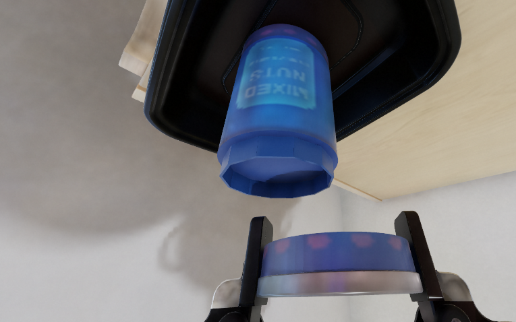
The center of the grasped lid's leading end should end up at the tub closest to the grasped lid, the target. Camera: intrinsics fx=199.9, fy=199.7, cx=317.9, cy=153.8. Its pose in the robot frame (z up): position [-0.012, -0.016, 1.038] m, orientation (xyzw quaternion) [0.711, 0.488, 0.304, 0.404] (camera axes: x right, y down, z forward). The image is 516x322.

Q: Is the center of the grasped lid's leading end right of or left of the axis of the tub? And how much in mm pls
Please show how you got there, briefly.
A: Leading end at [334, 248], tub at [279, 182]
Gap along the axis ≈ 37.4 mm
Pushed straight on, it lands at [330, 182]
Its miss has a component of 50.8 px right
Scale that way ≈ 1.63 px/mm
Offset = 50.8 / 1.63 = 31.2 mm
=> Right, 31.2 mm
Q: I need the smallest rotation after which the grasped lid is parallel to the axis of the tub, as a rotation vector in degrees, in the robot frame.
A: [1, 5, 0]
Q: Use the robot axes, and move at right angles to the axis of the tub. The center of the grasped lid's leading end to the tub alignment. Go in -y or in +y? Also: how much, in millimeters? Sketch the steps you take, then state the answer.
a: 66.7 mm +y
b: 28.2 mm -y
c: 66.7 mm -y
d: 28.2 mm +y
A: Move right ≈ -31.1 mm, along [0.39, 0.92, 0.00]
Move away from the camera ≈ -1.0 mm, along [0.92, -0.39, 0.00]
y: -31.1 × 0.92 + -1.0 × -0.39 = -28.2 mm
=> b
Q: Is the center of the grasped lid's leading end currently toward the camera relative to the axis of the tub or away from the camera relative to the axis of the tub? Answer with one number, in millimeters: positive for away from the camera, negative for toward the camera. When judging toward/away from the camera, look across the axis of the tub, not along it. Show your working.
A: Leading end at [334, 248], tub at [279, 182]
Gap along the axis ≈ 37.4 mm
Pushed straight on, it lands at [330, 182]
Its miss has a component of 0.6 px away from the camera
Scale that way ≈ 0.59 px/mm
Offset = 0.6 / 0.59 = 1.0 mm
=> 1.0
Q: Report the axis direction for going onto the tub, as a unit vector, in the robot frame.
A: [0.00, 0.00, -1.00]
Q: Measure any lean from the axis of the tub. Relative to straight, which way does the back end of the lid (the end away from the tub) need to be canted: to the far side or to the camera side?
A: Far side
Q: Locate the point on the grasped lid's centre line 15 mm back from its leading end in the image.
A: [337, 282]
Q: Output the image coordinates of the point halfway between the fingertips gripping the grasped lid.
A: [331, 204]
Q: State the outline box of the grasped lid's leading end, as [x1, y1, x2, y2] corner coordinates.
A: [264, 231, 408, 258]
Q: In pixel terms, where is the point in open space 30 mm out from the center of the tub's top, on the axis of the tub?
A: [276, 235]
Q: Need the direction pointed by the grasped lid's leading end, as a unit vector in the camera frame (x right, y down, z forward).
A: [-0.02, -0.82, 0.57]
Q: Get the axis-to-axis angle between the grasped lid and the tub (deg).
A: 6 deg
